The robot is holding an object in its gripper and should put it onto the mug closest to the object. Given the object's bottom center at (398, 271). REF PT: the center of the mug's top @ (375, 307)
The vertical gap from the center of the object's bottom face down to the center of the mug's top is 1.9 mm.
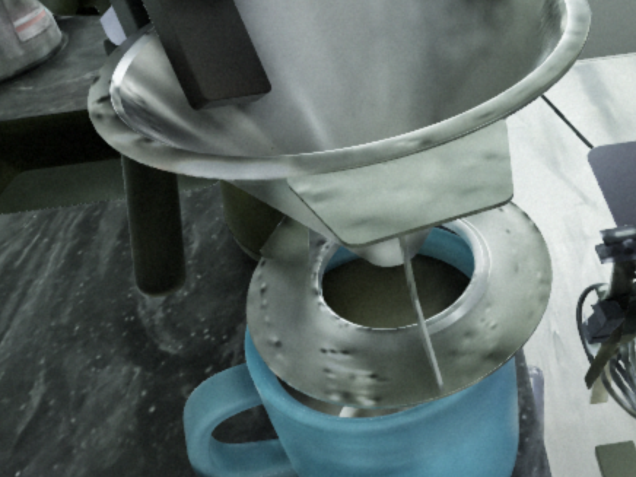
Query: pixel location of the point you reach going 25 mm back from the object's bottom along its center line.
(384, 213)
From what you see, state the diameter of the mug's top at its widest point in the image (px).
268
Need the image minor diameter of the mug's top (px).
200
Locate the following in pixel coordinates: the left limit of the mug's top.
(242, 341)
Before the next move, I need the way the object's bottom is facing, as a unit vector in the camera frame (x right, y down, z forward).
[0.12, 0.74, 0.67]
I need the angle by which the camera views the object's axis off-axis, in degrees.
44.4
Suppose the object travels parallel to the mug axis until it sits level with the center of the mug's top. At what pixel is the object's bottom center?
(398, 275)
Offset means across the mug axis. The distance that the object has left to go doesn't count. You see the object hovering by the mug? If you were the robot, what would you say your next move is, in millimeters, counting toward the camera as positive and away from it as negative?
+10.9 mm
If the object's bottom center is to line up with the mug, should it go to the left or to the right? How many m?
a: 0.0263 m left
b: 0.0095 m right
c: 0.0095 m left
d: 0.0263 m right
c
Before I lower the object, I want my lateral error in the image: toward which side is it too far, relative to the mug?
The right.
